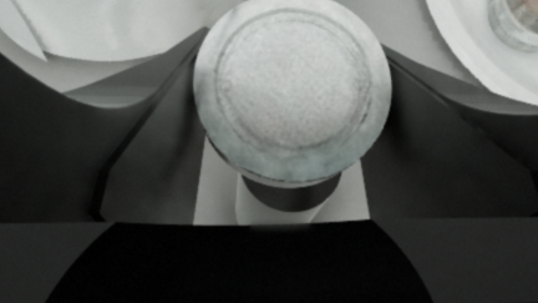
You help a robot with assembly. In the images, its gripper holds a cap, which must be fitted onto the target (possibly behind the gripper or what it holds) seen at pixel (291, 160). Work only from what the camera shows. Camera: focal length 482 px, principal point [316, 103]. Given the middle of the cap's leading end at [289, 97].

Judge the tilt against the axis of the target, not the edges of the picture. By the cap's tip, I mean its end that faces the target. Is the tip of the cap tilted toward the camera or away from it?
away
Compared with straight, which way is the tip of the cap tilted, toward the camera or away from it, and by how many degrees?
Away from the camera, 10°
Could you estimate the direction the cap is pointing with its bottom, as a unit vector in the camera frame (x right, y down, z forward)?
[-0.14, 0.25, 0.96]
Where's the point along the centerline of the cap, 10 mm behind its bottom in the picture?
[293, 85]
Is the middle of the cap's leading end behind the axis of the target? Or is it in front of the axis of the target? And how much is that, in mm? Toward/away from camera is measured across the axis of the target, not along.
13.5 mm in front
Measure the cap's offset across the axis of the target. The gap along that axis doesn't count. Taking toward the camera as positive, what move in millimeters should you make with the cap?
-13.5 mm
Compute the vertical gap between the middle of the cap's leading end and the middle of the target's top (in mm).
79.1
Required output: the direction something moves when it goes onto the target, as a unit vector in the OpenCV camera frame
[-0.17, 0.41, 0.90]
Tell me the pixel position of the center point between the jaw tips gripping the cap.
[278, 41]
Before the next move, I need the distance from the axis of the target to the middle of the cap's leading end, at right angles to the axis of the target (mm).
14.9
